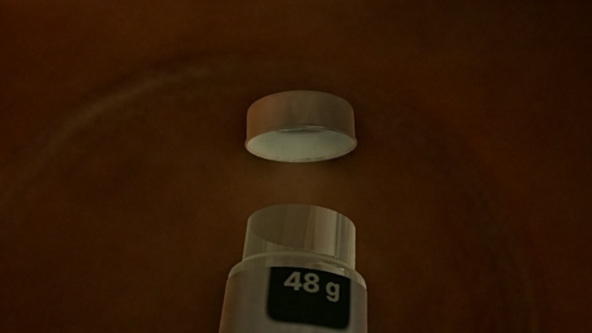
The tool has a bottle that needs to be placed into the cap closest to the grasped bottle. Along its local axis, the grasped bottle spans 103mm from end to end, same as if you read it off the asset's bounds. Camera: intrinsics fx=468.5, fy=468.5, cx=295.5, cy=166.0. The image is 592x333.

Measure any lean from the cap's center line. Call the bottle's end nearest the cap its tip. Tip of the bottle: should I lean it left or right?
Left.

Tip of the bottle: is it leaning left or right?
Right.

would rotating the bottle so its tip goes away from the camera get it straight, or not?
no

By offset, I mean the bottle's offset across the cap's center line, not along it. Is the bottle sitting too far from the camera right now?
No

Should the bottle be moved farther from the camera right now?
Yes
